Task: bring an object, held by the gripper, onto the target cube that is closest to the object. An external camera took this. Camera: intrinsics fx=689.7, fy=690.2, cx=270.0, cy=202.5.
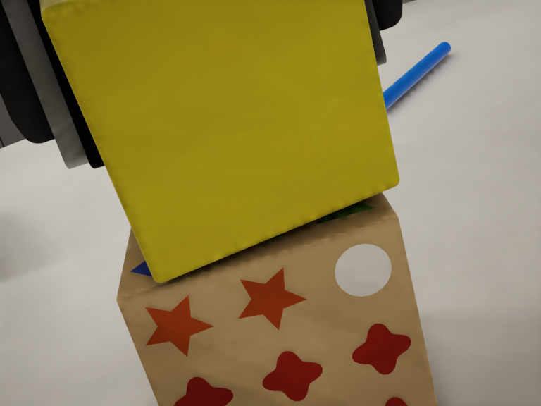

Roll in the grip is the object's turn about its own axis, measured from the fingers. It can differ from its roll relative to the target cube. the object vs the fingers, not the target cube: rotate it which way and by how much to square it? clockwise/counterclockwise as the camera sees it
clockwise, 10°

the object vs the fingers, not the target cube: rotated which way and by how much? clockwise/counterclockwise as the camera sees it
counterclockwise, 10°

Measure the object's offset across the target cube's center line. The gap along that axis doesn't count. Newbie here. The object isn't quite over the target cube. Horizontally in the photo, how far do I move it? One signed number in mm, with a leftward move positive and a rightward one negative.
+0.7 mm

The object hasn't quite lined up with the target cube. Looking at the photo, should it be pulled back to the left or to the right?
It should be pulled back to the left.

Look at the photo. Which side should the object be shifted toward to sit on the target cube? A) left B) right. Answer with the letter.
A

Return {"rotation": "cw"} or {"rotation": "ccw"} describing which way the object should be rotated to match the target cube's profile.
{"rotation": "cw"}

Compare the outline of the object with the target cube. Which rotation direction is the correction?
Clockwise

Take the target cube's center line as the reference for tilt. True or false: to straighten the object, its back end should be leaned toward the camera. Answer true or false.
false

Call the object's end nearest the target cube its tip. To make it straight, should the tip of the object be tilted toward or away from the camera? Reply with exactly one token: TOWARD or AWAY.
TOWARD

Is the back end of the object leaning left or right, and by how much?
Left, 2°

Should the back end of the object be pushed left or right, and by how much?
Right, 2°
